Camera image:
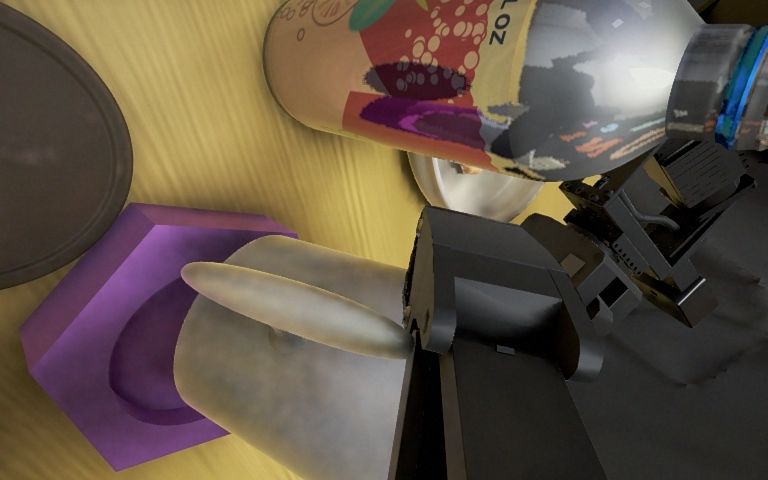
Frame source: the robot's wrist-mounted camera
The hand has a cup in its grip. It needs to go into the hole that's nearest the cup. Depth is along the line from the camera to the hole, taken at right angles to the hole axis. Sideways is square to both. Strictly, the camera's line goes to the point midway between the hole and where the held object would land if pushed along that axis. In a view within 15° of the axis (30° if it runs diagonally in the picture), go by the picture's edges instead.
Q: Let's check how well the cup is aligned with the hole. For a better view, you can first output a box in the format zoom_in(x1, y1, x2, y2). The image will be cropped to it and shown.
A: zoom_in(70, 40, 510, 480)
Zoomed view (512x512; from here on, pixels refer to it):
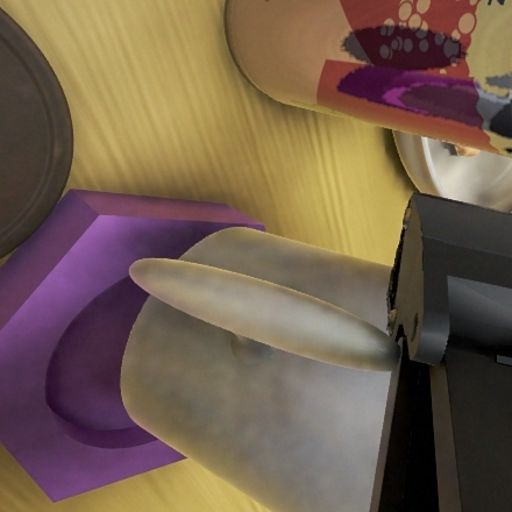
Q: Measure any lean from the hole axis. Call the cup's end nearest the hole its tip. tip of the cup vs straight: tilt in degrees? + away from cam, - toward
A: -14°
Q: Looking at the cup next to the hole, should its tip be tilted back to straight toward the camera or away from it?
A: Its tip should be tilted back away from the camera.
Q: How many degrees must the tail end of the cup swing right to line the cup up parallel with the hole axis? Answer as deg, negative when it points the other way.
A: -16
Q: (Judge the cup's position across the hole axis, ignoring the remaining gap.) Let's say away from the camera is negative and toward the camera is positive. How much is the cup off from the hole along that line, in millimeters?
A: +10.1 mm
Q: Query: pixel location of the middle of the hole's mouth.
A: (167, 354)
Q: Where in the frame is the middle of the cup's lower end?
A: (208, 324)
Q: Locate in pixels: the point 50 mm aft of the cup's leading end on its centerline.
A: (325, 377)
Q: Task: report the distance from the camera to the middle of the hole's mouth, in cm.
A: 20.4 cm
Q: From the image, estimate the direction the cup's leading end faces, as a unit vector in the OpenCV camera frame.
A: [-0.89, -0.29, 0.34]
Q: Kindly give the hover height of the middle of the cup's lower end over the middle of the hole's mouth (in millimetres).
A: 15.0 mm
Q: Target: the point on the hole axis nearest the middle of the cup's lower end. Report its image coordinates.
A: (184, 374)
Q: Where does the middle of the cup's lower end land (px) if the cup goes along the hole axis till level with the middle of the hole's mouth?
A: (190, 307)
